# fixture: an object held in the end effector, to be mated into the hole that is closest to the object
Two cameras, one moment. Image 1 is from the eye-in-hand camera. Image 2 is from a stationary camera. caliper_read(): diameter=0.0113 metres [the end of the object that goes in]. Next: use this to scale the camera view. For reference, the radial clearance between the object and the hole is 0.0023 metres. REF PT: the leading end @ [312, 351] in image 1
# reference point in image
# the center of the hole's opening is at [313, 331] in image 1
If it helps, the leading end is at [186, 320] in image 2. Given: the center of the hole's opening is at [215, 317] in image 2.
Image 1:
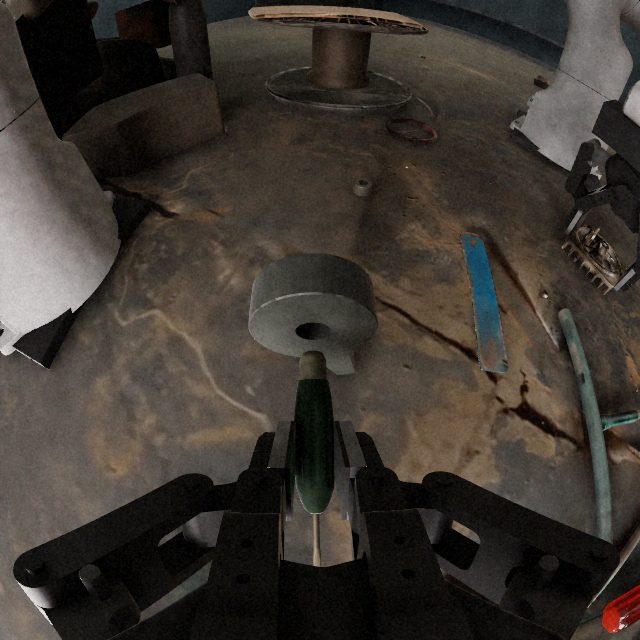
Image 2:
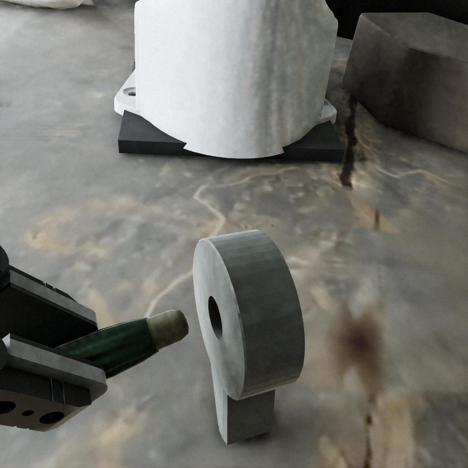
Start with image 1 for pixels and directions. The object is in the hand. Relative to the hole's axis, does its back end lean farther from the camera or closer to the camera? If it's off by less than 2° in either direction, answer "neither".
Farther
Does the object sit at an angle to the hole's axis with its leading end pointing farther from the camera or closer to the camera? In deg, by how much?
14.8° closer
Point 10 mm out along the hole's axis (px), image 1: [313, 352]
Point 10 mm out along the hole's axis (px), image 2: [187, 324]
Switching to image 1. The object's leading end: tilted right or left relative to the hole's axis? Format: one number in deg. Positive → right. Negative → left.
-0.3
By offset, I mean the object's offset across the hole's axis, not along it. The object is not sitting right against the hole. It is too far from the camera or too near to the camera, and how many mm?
Too near to the camera, by 2 mm.
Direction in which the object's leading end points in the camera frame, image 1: [-0.02, -0.96, 0.28]
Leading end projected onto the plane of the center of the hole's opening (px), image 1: [312, 329]
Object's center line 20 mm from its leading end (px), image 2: [131, 342]
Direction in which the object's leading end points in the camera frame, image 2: [0.93, -0.35, 0.14]
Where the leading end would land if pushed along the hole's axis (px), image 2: [215, 313]
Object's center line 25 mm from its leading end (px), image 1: [313, 410]
